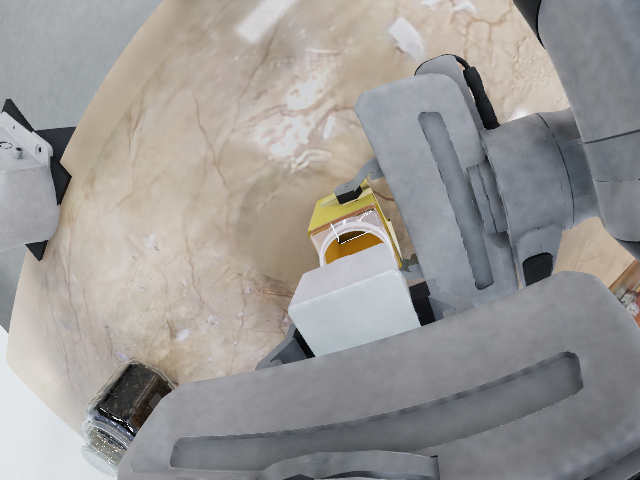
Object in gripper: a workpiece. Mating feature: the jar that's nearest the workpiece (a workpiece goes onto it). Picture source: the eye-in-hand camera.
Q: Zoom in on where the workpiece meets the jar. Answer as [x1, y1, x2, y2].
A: [280, 210, 470, 400]
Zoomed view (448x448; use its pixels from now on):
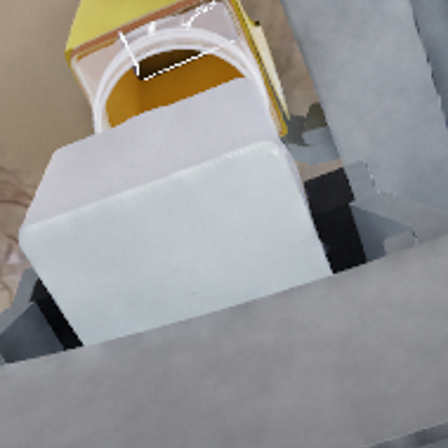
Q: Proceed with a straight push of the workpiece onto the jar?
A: No. Swing the workpiece's rear end 4° toward the camera, pivoting on its leading end. Shift the workpiece 5 mm toward the camera. Then guide it straight on.
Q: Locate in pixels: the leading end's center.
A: [189, 201]
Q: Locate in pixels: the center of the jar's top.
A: [182, 127]
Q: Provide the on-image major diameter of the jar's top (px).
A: 171
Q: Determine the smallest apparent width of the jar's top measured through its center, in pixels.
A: 157
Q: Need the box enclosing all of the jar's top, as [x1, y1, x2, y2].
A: [96, 44, 267, 202]
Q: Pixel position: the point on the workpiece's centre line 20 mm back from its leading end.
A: [191, 250]
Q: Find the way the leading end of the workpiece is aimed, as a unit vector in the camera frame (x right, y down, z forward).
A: [0.08, -0.39, 0.92]
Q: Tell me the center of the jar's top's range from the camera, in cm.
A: 21.3 cm
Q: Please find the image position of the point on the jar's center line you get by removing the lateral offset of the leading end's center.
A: [189, 184]
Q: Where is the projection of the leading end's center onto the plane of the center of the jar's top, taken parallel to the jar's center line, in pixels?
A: [182, 142]
